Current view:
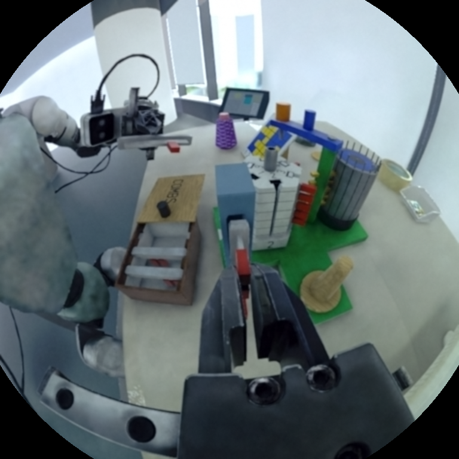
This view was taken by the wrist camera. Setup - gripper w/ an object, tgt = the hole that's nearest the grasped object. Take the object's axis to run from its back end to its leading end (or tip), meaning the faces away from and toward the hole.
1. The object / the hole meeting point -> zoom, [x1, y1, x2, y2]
[140, 190, 310, 360]
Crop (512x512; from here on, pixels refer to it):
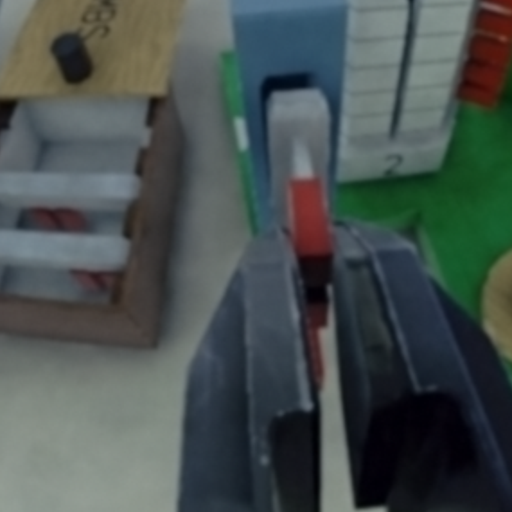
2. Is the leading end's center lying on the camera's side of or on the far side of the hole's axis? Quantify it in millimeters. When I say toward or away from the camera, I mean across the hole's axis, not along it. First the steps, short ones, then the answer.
Leading end at (297, 227), hole at (293, 188)
Gap along the axis ≈ 10.7 mm
Pushed straight in, it lands at (292, 191)
Its miss has a component of 3.1 px away from the camera
Scale that way ≈ 2.09 px/mm
Offset = 3.1 / 2.09 = 1.5 mm
So: 1.5 mm to the far side
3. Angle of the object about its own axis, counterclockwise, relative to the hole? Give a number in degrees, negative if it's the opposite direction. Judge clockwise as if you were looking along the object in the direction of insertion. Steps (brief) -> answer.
Across its leading end, its midline runs from (273, 228) to (321, 225)
Matched to the hole, that would run from (273, 229) to (321, 224)
So it's rolled about 1° clockwise
So: -1
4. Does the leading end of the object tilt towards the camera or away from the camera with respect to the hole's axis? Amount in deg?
14° away
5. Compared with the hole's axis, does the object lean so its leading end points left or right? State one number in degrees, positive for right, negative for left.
0
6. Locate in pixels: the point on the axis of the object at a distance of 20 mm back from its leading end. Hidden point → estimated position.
(305, 291)
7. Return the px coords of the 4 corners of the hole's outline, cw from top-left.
(258, 77), (321, 71), (315, 255), (275, 260)
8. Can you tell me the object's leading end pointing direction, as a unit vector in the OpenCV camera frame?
[-0.05, -0.58, 0.81]
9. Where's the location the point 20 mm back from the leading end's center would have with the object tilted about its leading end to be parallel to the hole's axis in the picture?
(307, 301)
